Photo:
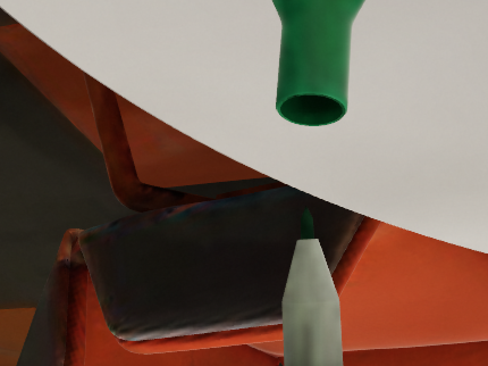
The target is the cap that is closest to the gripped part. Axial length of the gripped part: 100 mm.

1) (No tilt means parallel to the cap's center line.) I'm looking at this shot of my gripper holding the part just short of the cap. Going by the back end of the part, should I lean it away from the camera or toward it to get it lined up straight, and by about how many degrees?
Toward the camera, 23°
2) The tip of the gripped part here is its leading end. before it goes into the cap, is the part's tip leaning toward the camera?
yes
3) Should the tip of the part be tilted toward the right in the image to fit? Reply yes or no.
yes
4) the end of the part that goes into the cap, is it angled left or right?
left
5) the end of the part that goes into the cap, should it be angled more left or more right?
right
